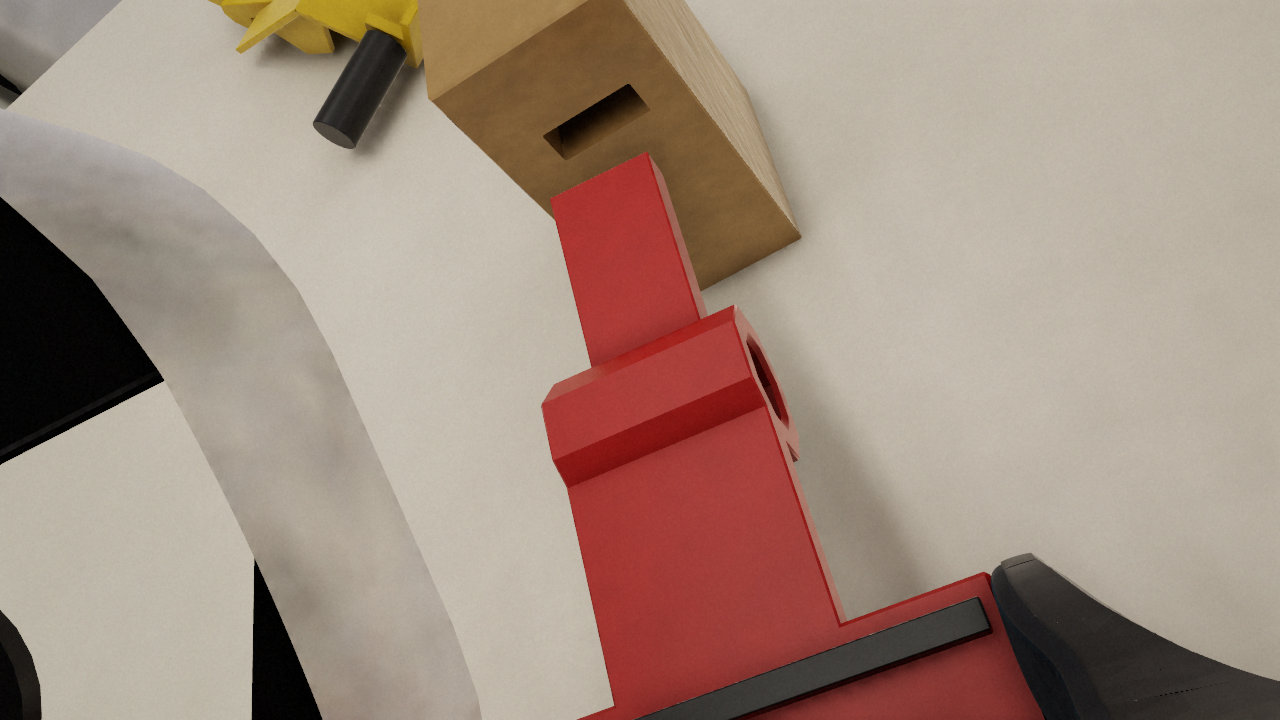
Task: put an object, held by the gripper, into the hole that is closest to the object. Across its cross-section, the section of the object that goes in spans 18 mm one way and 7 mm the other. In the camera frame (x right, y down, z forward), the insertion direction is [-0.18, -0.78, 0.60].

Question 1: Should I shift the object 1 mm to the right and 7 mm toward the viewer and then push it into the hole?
Not yet. That move goes the wrong way. Tilt the object's rear end 5° toward the viewer, pivoting on its leading end. Roll it 6° anticlockwise, as seen from its rear end. Shift the object 1 mm to the right and 7 mm away from the viewer. Then push it straight in.
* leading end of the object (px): x=606, y=185
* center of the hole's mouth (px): x=596, y=123
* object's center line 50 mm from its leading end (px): x=680, y=446
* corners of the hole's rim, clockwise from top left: x=541, y=136, x=628, y=83, x=651, y=110, x=565, y=161
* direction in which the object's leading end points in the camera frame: [-0.23, -0.82, 0.53]
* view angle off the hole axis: 41°
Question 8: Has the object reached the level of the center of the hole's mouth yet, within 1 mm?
no
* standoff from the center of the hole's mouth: 23 mm
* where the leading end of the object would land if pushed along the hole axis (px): x=584, y=95
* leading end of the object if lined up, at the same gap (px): x=618, y=213
